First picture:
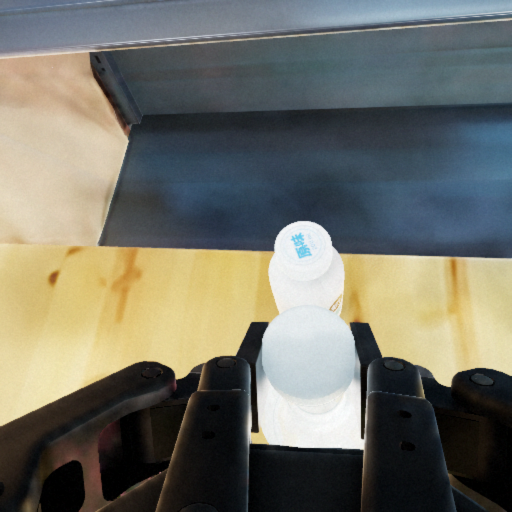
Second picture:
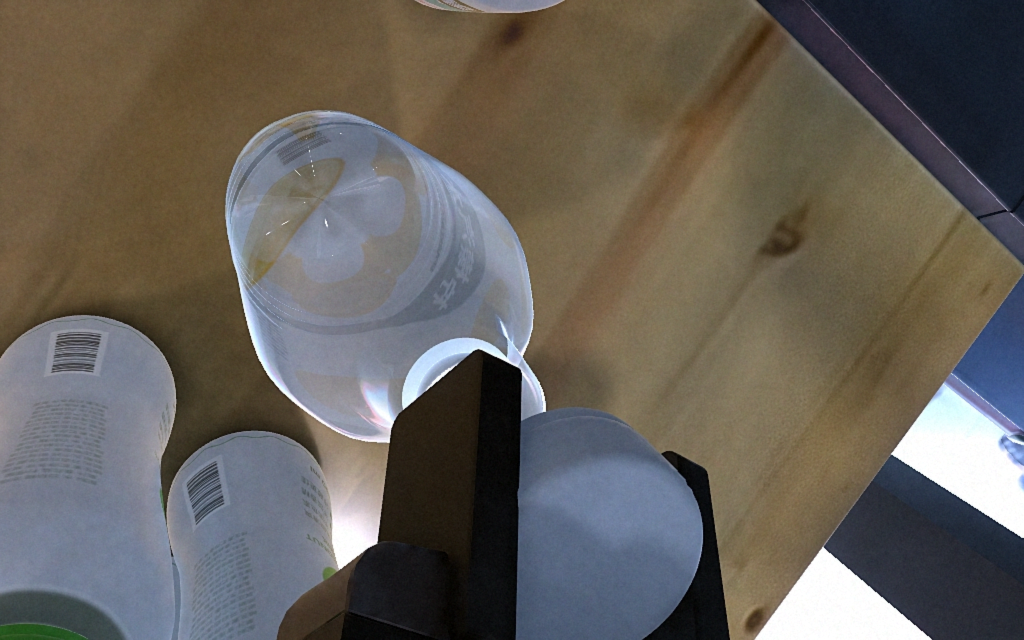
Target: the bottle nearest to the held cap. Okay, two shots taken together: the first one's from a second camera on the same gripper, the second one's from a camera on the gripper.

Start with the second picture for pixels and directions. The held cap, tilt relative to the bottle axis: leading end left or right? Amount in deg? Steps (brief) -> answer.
Leading end at x=557, y=507
10 mm back along its center line: x=586, y=544
If it were straight, that would be at x=586, y=546
The difference has a component of 0.1 px right
At about 7.38 px/mm, that's 0.1 / 7.38 = 0.0 mm
Its tail end leans asin(0.0 / 10) = 0° that way
Answer: 0 degrees
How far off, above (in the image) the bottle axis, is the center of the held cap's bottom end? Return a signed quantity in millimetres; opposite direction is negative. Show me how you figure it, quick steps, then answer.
Leading end at x=557, y=507, bottle at x=479, y=419
Gap along the axis ≈ 35.2 mm
Pushed straight on, it lands at x=481, y=406
Its miss has a component of 12.9 px up in the image
Scale that way ≈ 5.34 px/mm
Offset = 12.9 / 5.34 = 2.4 mm
Answer: +2.4
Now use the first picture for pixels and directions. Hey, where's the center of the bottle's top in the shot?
x=315, y=385
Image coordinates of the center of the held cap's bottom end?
x=309, y=360
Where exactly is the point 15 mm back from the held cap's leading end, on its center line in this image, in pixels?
x=307, y=348
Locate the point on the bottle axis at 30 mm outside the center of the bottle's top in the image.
x=313, y=370
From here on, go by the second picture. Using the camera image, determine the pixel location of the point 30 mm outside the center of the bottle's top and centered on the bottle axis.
x=540, y=505
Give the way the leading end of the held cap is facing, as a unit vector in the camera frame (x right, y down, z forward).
[-0.33, -0.29, 0.90]
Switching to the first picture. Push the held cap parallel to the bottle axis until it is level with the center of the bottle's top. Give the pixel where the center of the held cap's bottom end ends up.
x=313, y=379
